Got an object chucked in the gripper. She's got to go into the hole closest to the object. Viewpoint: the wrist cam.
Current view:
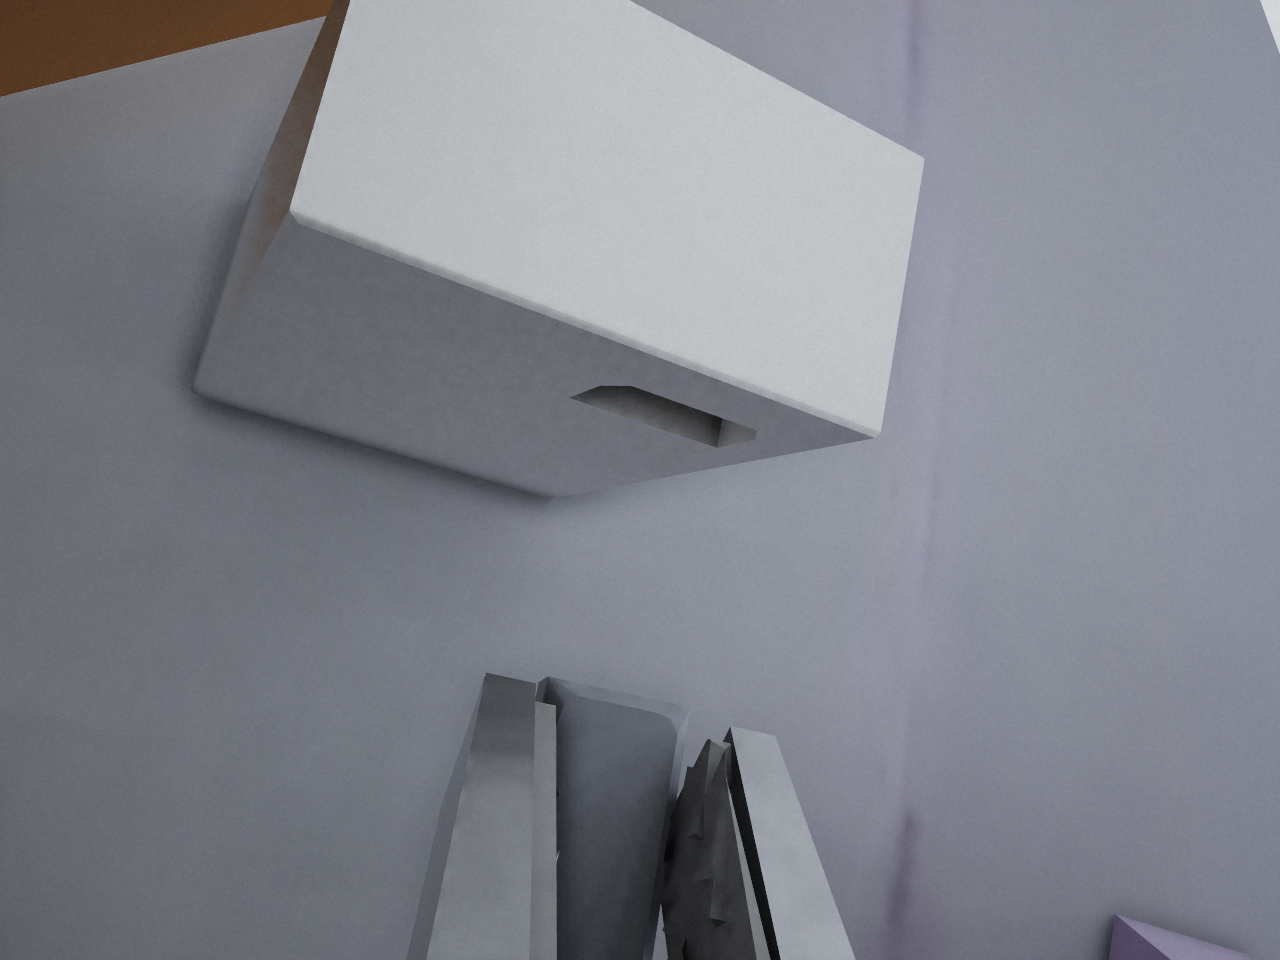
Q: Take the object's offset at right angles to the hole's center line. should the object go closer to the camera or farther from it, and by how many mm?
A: closer to the camera, 2 mm
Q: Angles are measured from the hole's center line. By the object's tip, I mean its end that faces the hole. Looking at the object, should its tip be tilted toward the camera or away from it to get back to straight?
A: toward
